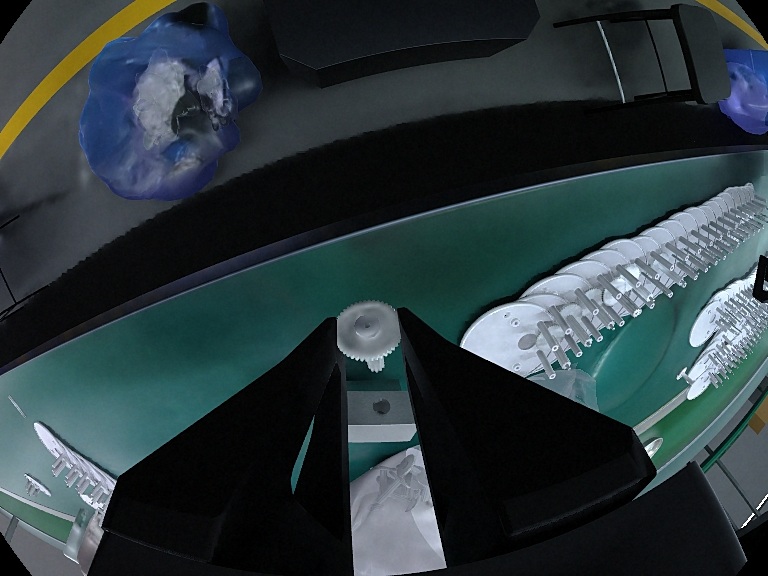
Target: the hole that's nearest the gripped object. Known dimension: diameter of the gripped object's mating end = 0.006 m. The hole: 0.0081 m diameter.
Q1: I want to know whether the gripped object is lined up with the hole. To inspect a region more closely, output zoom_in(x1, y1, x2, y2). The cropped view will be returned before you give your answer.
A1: zoom_in(300, 290, 440, 430)
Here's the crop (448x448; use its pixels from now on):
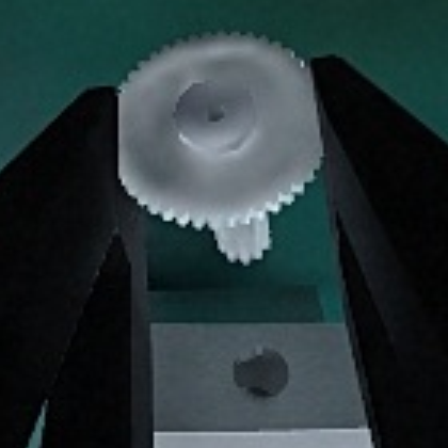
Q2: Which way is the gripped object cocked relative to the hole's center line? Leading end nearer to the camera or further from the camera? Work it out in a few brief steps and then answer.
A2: Leading end at [244, 240]
20 mm back along its center line: [224, 152]
If it were straight, that would be at [259, 142]
The difference has a component of 14.8 px nearer to the camera
At about 8.43 px/mm, that's 14.8 / 8.43 = 1.8 mm
Its back end leans asin(1.8 / 20) = 5° that way, so its leading end points further from the camera
Answer: Further
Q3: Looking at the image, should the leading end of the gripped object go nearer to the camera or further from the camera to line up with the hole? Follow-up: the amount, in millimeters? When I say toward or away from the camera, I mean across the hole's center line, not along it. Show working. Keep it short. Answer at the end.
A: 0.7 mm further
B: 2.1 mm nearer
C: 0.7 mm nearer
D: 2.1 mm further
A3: Leading end at [244, 240], hole at [260, 372]
Gap along the axis ≈ 34.1 mm
Pushed straight in, it lands at [227, 352]
Its miss has a component of 13.3 px further from the camera
Scale that way ≈ 6.36 px/mm
Offset = 13.3 / 6.36 = 2.1 mm
Answer: B
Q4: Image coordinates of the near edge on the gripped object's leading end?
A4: [240, 264]
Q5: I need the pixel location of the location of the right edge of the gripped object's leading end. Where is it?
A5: [270, 243]
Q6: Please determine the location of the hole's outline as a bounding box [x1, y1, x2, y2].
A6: [232, 346, 289, 399]
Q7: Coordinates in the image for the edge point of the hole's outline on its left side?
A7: [232, 367]
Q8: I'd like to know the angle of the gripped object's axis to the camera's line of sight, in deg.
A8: 26°
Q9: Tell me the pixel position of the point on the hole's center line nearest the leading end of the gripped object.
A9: [286, 264]
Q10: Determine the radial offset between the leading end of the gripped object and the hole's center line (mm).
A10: 5.6 mm
